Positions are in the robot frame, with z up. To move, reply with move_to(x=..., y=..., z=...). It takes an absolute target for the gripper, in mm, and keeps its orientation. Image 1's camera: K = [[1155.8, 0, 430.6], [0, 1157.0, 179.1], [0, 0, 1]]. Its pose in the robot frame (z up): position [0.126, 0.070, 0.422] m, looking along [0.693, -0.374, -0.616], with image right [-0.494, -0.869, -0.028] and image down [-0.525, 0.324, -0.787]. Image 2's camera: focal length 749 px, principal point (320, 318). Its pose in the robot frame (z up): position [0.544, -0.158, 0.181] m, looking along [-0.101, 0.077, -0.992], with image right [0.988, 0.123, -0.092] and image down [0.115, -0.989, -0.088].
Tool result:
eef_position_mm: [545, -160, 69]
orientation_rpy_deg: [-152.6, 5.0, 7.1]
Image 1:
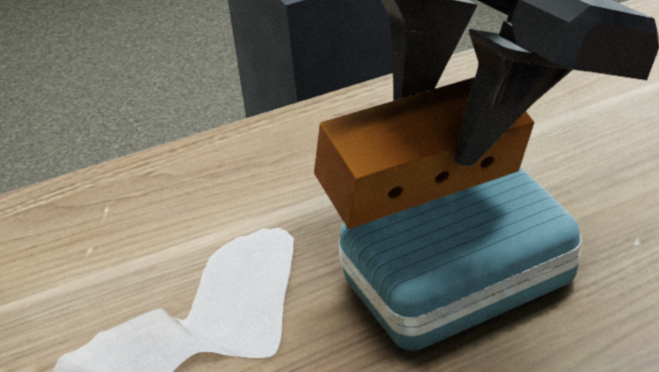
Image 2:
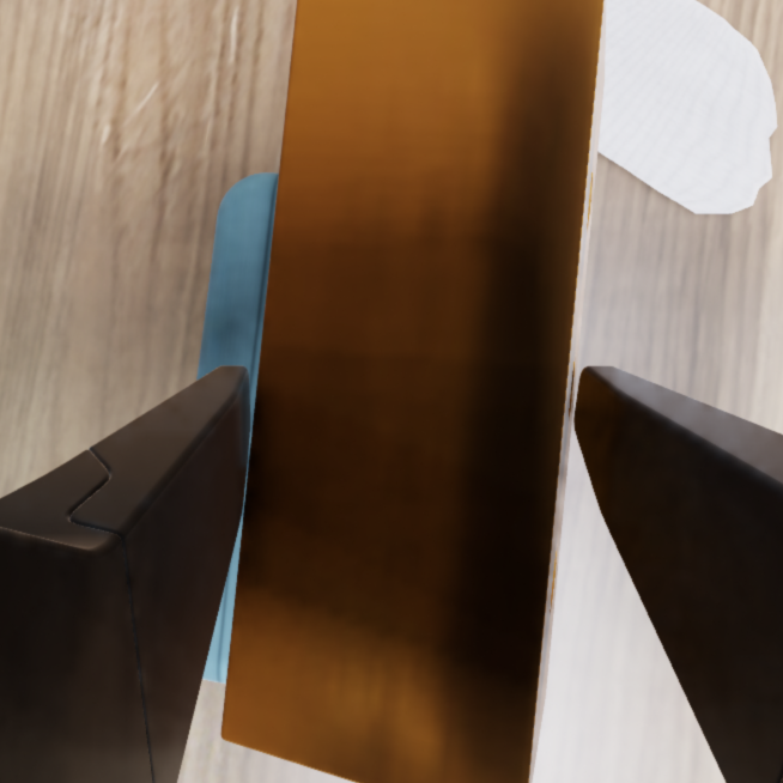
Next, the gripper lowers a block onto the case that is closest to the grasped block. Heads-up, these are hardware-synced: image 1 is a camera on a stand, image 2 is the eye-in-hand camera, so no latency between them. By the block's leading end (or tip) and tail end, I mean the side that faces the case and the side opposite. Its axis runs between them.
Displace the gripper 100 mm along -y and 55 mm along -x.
move_to(x=490, y=-260, z=69)
